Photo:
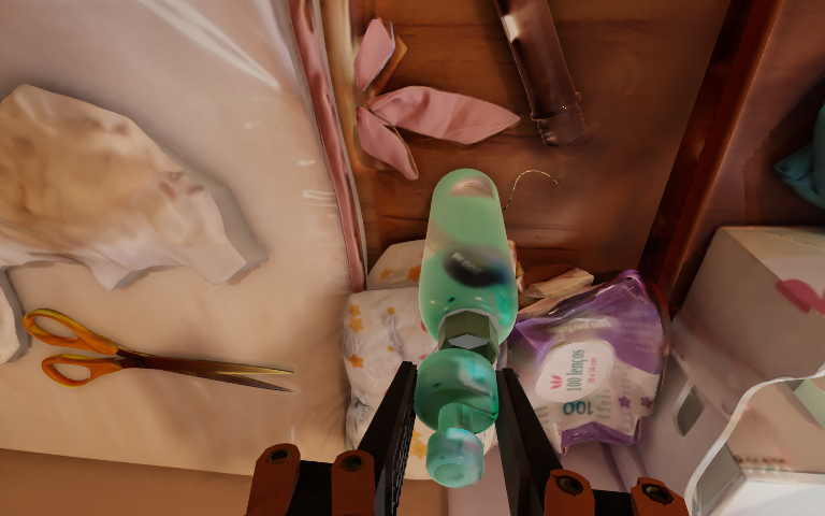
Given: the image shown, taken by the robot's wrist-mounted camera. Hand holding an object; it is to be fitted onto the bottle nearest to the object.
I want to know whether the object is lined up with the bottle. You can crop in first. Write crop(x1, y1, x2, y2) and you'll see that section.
crop(360, 246, 630, 516)
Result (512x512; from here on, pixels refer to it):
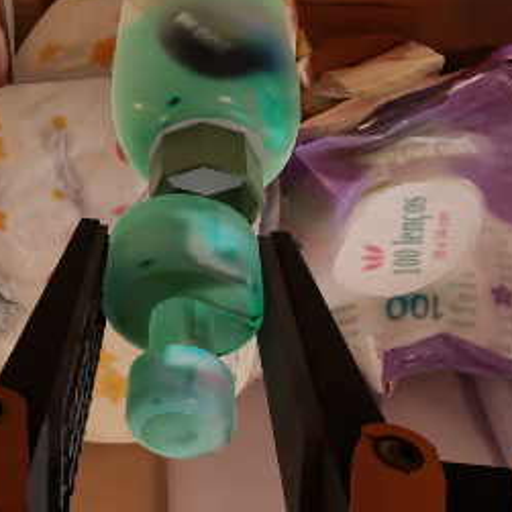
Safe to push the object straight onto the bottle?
No. Swing the object's back end 4° away from the camera, pivoting on its leading end. Shift the object 5.4 mm right and 1.8 mm away from the camera. Then slide it straight on.
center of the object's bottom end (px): (183, 247)
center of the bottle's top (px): (206, 204)
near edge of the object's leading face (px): (182, 192)
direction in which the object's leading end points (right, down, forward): [0.11, -0.51, 0.85]
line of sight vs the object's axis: 48°
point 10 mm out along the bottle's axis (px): (206, 238)
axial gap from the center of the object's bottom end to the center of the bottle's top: 14.2 mm
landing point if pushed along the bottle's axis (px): (183, 199)
